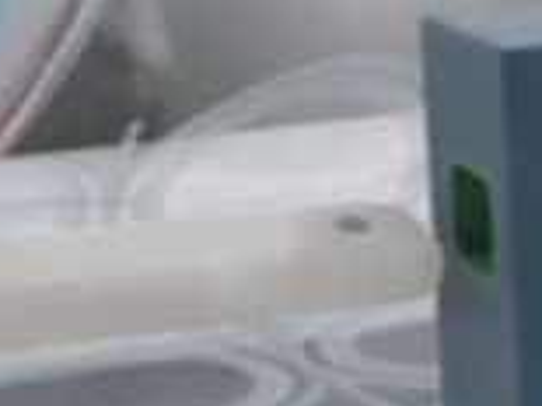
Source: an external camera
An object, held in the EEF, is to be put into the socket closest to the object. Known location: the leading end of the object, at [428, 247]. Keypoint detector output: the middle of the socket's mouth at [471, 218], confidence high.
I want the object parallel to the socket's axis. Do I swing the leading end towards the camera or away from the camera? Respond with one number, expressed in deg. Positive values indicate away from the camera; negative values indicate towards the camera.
-8.4
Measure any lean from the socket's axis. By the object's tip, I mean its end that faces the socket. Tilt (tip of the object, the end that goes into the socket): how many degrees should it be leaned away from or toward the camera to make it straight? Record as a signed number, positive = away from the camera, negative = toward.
-8.4°
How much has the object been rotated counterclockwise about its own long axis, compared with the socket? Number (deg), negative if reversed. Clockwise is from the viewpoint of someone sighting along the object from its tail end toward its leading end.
-15.1
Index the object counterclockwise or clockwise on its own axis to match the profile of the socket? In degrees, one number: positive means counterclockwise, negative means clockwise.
15.1
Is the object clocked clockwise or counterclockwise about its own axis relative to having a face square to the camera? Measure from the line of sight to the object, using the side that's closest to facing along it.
Clockwise
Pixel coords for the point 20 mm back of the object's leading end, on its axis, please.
[203, 272]
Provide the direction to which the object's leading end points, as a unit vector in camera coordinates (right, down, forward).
[0.92, -0.08, 0.38]
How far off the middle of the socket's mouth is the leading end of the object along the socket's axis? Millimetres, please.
3.5 mm
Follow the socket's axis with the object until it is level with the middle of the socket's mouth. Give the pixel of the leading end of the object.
[467, 244]
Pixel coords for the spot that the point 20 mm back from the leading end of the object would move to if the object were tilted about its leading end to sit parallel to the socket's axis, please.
[196, 270]
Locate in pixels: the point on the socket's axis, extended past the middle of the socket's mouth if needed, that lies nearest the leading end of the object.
[432, 222]
